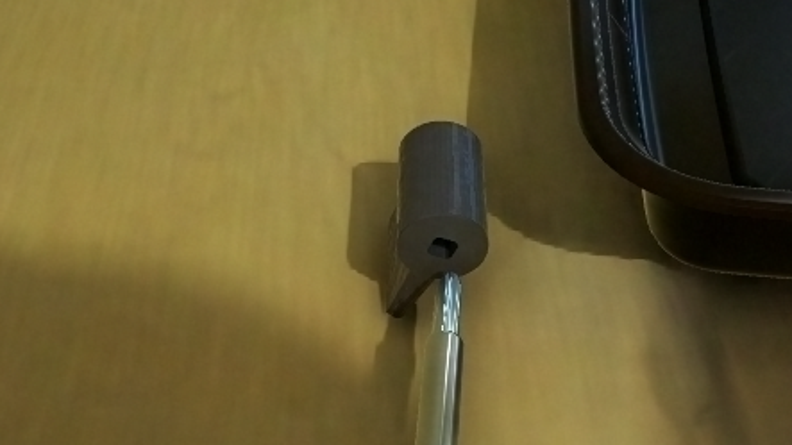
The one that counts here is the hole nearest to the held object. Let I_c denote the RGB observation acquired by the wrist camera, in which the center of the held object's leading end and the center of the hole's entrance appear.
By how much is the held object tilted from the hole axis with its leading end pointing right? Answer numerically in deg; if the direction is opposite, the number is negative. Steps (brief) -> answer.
Leading end at (450, 271)
30 mm back along its center line: (442, 374)
If it were straight, that would be at (453, 383)
The difference has a component of 11.0 px left
At about 5.11 px/mm, that's 11.0 / 5.11 = 2.2 mm
Its back end leans asin(2.2 / 30) = 4° that way, so its leading end points right
Final answer: 4
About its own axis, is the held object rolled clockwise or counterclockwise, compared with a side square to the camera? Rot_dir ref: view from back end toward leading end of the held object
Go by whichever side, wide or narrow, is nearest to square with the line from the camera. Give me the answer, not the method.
clockwise
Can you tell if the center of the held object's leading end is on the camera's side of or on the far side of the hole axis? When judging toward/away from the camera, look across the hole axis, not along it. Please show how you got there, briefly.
Leading end at (450, 271), hole at (442, 248)
Gap along the axis ≈ 2.6 mm
Pushed straight in, it lands at (449, 262)
Its miss has a component of 14.4 px away from the camera
Scale that way ≈ 3.16 px/mm
Offset = 14.4 / 3.16 = 4.6 mm
Final answer: far side
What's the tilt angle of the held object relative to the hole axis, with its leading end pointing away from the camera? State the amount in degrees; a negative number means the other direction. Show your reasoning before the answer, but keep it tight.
If it were straight, the held object would be seen about 47° from end-on
It's seen about 42° from end-on
Its back end leans 47 - 42 = 5° towards the camera, so its leading end points away from the camera
Final answer: 5
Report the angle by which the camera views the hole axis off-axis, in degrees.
46°
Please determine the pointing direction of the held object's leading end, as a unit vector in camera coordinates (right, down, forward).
[0.03, -0.63, 0.77]
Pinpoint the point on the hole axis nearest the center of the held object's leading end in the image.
(442, 256)
